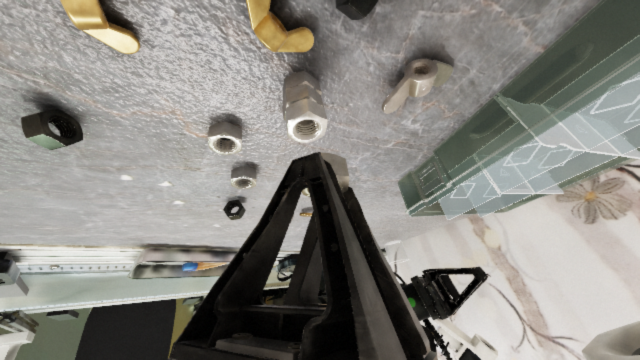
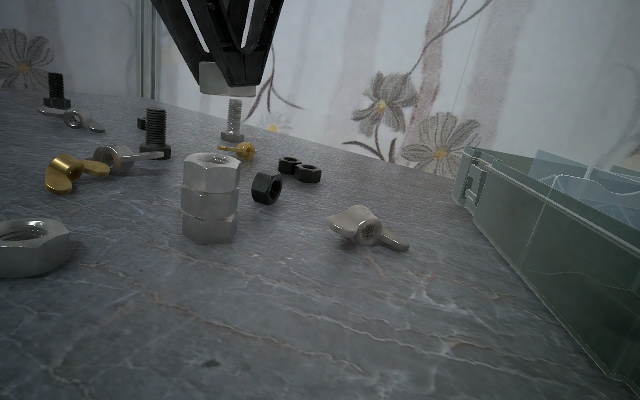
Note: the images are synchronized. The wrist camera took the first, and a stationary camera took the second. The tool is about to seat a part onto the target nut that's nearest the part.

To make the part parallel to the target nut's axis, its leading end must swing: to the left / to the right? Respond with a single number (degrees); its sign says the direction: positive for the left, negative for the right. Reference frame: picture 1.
5

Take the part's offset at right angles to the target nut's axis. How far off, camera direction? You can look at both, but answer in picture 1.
2.0 mm too close to the camera.

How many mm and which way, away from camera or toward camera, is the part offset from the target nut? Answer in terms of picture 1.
2.0 mm toward the camera.

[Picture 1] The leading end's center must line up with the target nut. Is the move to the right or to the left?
left

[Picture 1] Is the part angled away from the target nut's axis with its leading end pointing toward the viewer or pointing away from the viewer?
away
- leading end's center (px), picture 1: (322,166)
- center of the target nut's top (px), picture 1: (307,130)
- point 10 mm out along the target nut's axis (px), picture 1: (309,142)
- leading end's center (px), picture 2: (228,95)
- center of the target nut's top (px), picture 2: (214,158)
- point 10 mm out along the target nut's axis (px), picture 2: (215,137)
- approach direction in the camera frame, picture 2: [-0.17, 0.93, 0.31]
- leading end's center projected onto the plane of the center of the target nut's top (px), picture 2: (223,158)
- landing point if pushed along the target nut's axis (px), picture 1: (313,126)

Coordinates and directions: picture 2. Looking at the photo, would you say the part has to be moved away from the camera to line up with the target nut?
No

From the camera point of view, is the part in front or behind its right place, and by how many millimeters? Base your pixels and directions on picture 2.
Behind, 2.2 mm
